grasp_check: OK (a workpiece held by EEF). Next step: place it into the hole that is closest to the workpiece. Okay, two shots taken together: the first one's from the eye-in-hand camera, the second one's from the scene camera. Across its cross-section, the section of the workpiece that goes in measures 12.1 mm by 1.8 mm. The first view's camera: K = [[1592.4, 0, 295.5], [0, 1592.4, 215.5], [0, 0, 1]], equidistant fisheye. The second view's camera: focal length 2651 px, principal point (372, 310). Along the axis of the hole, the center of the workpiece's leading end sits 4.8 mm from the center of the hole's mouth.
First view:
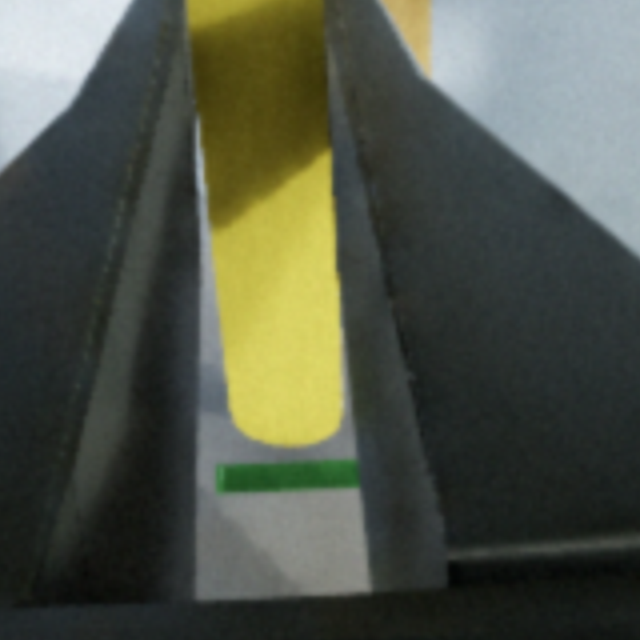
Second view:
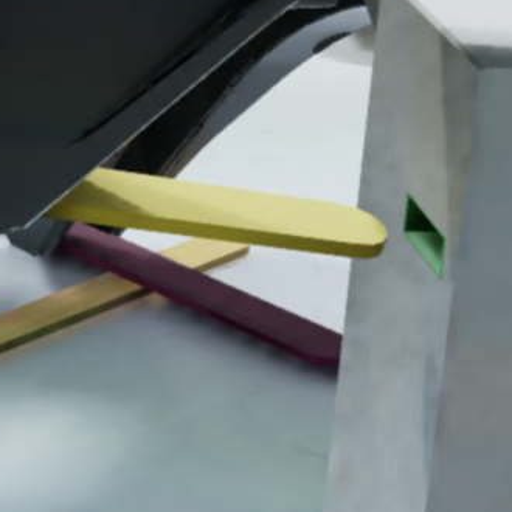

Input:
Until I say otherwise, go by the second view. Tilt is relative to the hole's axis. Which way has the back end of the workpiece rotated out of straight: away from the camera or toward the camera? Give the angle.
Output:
Toward the camera, 4°
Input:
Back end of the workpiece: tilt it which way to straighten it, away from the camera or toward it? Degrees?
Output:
Away from the camera, 4°
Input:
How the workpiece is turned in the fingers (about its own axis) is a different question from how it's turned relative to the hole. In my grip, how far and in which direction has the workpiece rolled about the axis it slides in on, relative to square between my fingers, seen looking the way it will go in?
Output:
3° clockwise
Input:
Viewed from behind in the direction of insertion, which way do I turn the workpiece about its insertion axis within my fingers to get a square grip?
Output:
Anticlockwise
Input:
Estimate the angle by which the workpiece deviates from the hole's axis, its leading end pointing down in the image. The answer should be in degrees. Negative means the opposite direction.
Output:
7
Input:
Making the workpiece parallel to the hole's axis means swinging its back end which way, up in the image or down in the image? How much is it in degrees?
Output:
7 degrees down
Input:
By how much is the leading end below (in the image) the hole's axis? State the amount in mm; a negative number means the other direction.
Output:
0.1
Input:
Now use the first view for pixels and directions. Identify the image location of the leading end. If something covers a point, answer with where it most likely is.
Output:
(290, 440)
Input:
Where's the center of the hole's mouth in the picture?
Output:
(291, 476)
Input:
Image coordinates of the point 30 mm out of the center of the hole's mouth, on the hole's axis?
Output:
(282, 236)
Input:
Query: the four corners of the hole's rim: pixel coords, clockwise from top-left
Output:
(223, 466), (359, 460), (362, 486), (223, 492)
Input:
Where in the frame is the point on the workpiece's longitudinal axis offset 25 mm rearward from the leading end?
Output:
(277, 256)
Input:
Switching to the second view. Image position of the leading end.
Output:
(383, 235)
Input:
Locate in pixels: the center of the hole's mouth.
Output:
(423, 235)
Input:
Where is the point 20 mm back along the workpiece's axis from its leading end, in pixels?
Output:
(217, 211)
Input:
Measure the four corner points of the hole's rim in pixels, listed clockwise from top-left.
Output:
(408, 195), (443, 238), (439, 276), (404, 231)
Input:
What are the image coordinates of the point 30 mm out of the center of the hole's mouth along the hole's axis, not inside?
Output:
(168, 231)
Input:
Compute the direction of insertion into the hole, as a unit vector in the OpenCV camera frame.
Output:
[0.96, 0.01, 0.27]
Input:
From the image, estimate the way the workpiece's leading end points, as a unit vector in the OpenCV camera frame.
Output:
[0.93, 0.12, 0.34]
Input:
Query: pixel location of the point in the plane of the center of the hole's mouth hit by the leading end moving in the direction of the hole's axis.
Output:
(423, 235)
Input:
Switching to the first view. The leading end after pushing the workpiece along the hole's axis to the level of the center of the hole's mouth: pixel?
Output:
(292, 475)
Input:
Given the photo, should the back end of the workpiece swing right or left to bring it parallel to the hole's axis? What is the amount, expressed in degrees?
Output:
1 degree right
